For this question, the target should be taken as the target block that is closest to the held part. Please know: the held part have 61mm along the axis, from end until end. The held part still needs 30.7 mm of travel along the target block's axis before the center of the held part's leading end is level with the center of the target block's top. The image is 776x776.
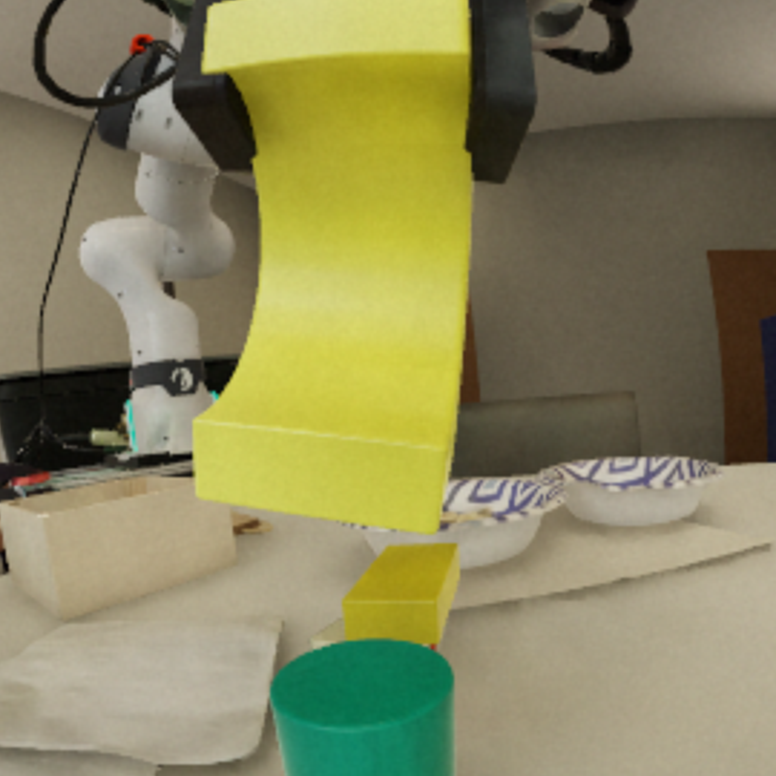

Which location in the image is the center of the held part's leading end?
(340, 477)
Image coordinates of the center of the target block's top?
(360, 675)
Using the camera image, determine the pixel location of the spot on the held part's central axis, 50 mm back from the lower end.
(356, 106)
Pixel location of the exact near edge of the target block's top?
(365, 727)
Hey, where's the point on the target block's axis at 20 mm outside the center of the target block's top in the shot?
(347, 551)
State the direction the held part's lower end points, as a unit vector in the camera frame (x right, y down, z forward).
[-0.04, 0.95, 0.32]
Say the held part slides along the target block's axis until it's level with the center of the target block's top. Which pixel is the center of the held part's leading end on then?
(360, 676)
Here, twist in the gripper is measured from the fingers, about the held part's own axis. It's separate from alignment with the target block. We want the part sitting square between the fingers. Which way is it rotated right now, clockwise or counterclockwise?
Right now it's rotated clockwise, by 7°.
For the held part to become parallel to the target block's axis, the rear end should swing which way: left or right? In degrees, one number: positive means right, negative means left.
-8
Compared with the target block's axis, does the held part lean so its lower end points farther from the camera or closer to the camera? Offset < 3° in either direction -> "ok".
farther
